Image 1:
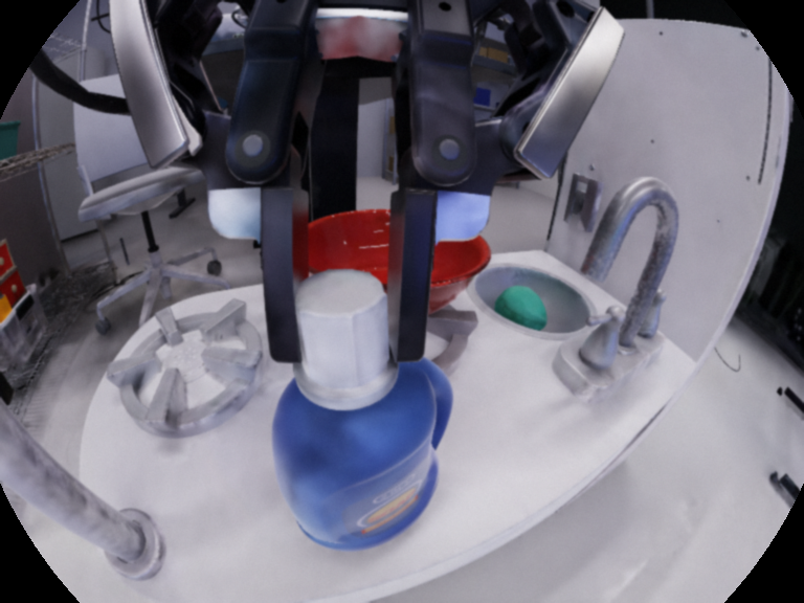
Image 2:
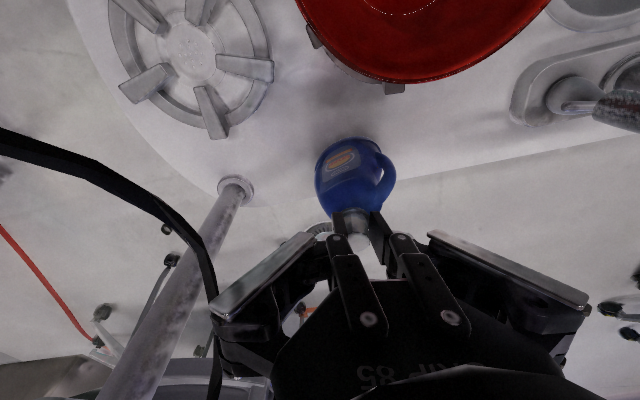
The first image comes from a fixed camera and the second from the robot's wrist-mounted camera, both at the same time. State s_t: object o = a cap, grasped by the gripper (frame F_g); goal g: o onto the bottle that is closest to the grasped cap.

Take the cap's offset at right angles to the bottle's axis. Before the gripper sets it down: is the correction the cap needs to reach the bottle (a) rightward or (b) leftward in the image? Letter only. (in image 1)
a
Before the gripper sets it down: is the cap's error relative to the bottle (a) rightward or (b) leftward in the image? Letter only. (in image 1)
b
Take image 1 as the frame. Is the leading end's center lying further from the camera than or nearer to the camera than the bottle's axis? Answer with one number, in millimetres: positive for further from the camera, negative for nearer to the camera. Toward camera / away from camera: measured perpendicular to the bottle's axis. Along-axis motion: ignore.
-2.1
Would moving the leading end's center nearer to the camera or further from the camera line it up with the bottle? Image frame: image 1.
further
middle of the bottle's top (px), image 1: (352,375)
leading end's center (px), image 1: (346,370)
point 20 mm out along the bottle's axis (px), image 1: (349,314)
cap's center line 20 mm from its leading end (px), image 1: (339,304)
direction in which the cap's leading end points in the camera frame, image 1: [-0.03, 0.84, 0.54]
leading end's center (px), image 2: (352,220)
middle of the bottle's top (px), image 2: (354,214)
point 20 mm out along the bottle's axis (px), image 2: (357,232)
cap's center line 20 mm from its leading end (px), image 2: (355,238)
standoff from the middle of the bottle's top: 4.4 mm
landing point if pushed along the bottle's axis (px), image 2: (352,216)
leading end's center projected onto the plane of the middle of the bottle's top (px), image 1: (347,381)
